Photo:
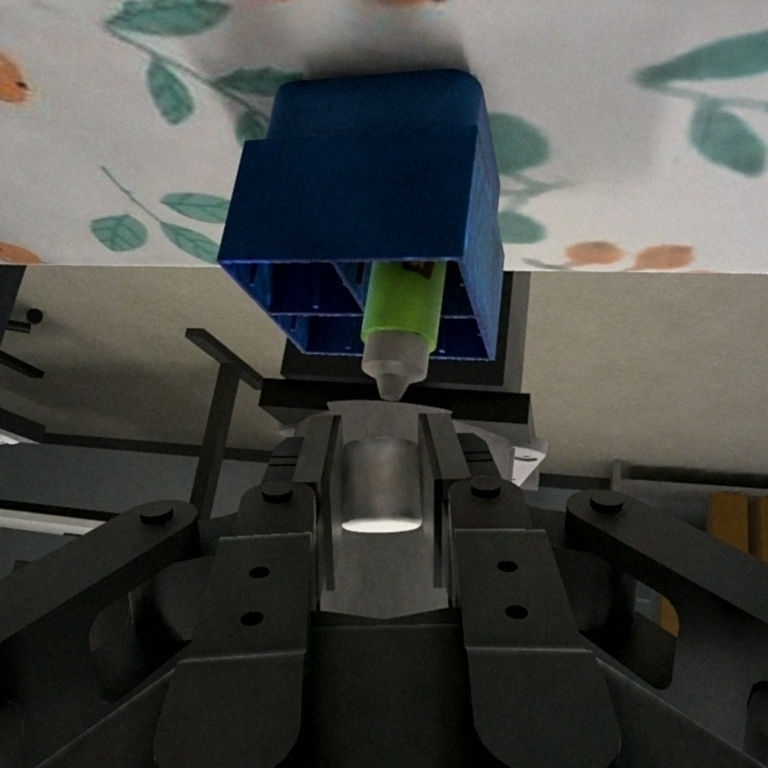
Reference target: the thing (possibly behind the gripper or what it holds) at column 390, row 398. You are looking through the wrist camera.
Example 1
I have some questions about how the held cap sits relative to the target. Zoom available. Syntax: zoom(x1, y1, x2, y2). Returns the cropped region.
zoom(310, 350, 510, 550)
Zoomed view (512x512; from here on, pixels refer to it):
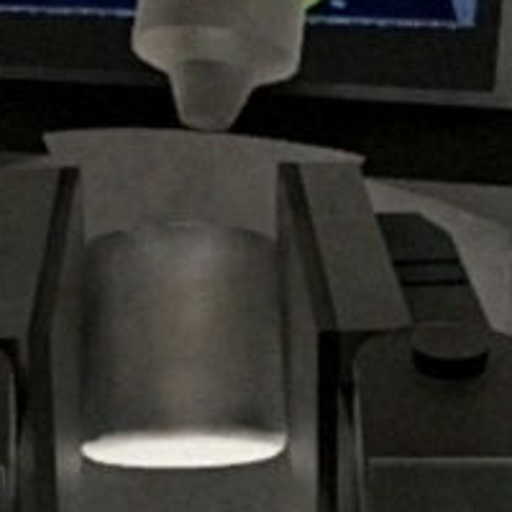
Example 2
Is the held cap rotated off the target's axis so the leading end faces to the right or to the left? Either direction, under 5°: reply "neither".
left
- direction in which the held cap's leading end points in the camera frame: [-0.02, -0.94, 0.33]
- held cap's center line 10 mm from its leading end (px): (181, 358)
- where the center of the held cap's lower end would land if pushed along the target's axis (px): (195, 133)
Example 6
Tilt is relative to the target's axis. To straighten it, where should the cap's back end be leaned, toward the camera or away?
It should be leaned away from the camera.
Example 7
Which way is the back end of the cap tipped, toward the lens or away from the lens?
Toward the lens
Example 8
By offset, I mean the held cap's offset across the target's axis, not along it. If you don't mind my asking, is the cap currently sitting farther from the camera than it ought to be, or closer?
farther
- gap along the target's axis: 10.8 mm
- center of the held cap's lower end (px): (179, 248)
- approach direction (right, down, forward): [0.14, -0.94, 0.30]
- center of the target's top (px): (205, 122)
